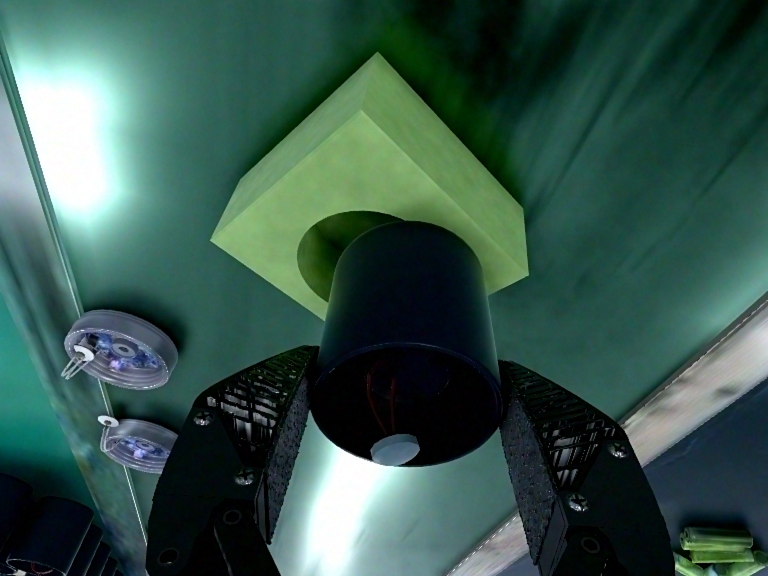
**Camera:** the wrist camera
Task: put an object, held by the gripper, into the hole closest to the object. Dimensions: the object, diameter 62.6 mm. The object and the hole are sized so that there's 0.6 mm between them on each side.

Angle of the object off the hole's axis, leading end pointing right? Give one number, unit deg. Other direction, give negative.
-3
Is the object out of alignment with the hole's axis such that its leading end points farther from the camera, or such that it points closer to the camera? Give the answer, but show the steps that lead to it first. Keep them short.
If it were straight, the object would be seen about 46° from end-on
It's seen about 38° from end-on
Its tail end leans 46 - 38 = 8° closer to the camera, so its leading end points farther from the camera
So: farther
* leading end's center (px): [408, 281]
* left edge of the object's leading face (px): [335, 272]
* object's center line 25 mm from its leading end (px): [407, 321]
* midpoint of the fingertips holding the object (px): [406, 351]
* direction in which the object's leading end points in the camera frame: [0.05, -0.62, 0.78]
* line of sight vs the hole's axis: 46 degrees
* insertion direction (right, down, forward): [0.12, -0.73, 0.68]
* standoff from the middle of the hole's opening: 5.0 mm
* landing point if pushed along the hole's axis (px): [409, 273]
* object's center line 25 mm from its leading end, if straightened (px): [403, 327]
